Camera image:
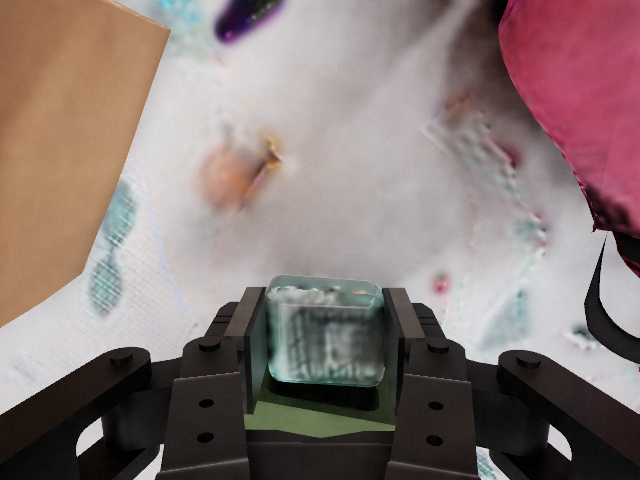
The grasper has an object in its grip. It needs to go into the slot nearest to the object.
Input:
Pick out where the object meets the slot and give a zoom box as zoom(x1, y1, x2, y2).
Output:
zoom(170, 230, 420, 480)
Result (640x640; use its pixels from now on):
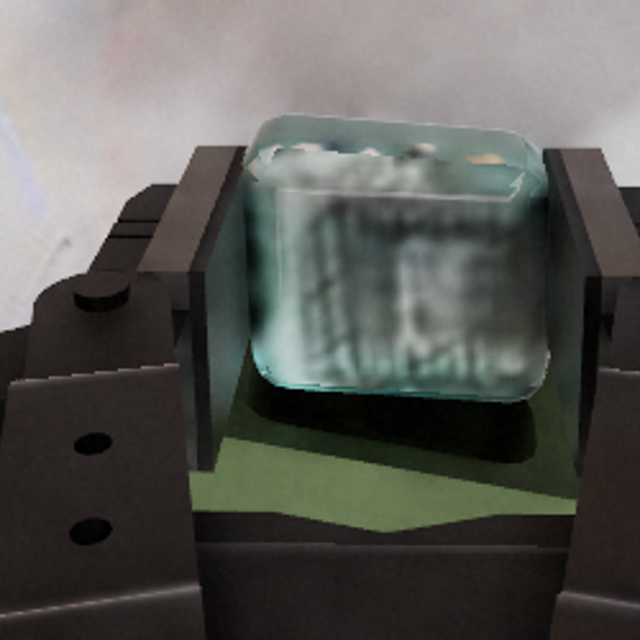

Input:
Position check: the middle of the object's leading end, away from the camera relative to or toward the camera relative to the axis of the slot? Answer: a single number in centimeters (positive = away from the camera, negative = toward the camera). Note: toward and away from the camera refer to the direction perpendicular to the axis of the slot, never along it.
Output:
-0.43

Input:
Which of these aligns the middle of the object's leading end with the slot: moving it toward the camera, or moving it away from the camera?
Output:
Away

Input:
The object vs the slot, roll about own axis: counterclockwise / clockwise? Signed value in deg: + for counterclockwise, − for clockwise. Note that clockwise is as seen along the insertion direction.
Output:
+1

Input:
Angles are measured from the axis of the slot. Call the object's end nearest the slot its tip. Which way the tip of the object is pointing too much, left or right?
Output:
It points too much to the right.

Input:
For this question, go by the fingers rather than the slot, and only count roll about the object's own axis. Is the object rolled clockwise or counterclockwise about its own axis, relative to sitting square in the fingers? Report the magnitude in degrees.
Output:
0°

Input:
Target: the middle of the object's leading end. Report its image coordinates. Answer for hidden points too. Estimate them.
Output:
[398, 373]

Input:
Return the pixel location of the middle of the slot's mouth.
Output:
[391, 402]

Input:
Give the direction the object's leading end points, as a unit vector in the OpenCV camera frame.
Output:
[-0.06, 0.96, 0.26]

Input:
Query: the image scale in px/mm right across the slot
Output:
7.8

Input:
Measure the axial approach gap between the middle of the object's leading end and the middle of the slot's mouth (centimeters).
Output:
0.68 cm

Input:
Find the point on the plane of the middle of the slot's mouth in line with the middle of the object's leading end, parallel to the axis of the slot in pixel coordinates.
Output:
[388, 421]

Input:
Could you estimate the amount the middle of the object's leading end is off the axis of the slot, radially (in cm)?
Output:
0.43 cm
